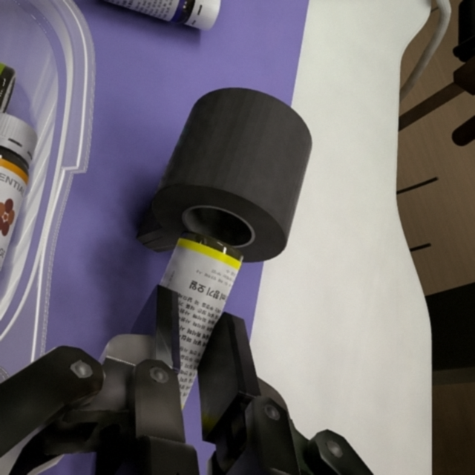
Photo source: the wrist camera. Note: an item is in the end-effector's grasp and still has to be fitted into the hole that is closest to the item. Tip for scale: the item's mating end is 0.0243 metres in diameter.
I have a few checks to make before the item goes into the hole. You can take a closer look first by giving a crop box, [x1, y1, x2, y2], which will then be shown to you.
[130, 190, 310, 370]
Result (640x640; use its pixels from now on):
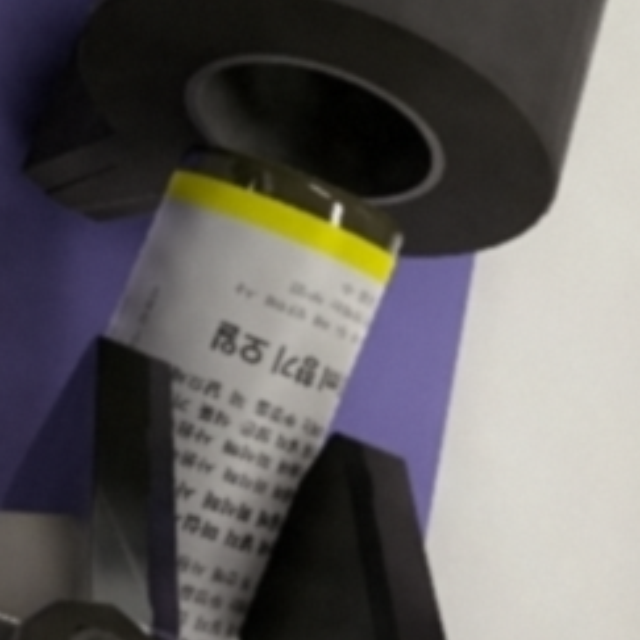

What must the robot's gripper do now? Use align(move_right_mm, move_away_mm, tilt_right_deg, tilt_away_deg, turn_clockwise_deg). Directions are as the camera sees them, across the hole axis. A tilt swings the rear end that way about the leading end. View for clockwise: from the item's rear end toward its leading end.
align(-0.2, 0.2, 3, -20, 0)
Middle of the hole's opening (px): [313, 133]
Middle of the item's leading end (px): [298, 184]
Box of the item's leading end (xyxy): [190, 138, 406, 229]
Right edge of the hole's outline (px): [430, 174]
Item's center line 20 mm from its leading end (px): [223, 369]
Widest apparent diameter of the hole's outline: 246 px
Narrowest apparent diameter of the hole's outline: 117 px
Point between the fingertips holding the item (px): [202, 474]
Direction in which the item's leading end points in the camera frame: [0.37, -0.92, 0.14]
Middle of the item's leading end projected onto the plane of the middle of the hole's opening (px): [315, 133]
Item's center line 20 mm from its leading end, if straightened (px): [237, 360]
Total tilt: 20 deg
